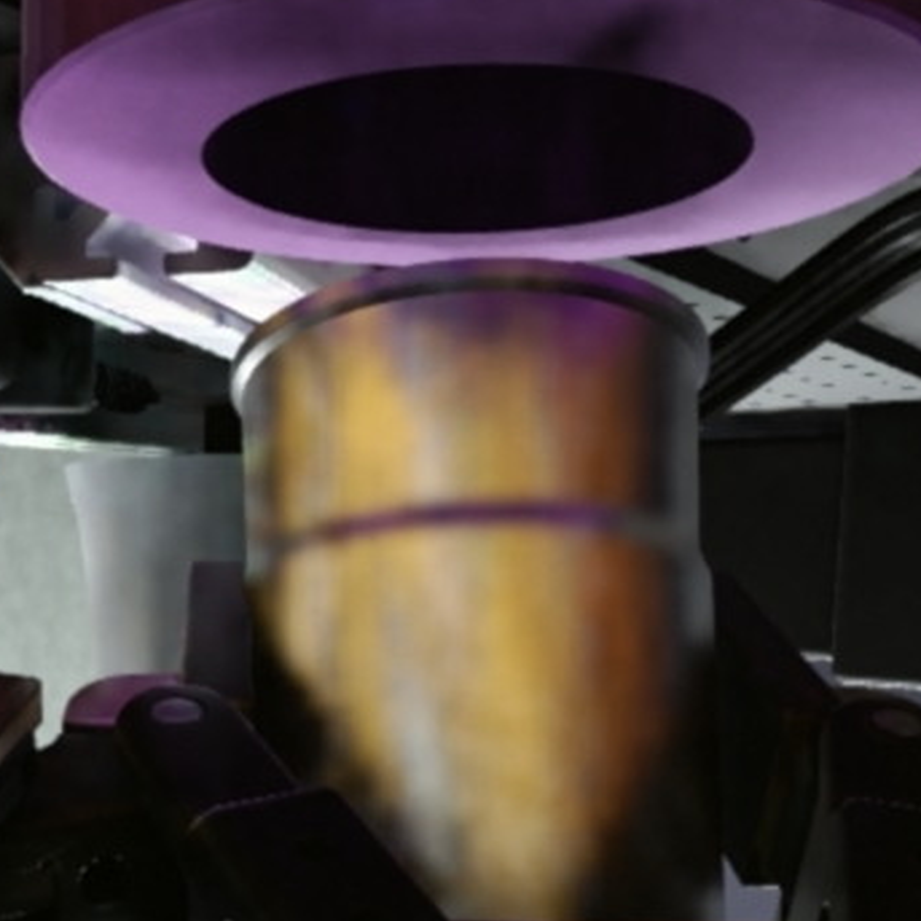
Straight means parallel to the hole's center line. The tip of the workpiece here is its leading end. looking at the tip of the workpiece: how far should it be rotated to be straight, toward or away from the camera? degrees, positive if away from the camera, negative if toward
-16°

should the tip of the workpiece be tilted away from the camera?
no

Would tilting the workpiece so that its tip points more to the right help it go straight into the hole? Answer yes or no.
yes

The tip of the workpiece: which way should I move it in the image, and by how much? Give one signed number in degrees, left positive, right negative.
-3°

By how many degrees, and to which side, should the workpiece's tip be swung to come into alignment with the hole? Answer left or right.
3 degrees, right

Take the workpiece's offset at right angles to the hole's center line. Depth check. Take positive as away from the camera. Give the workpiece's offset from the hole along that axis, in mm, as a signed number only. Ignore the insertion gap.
+18.1
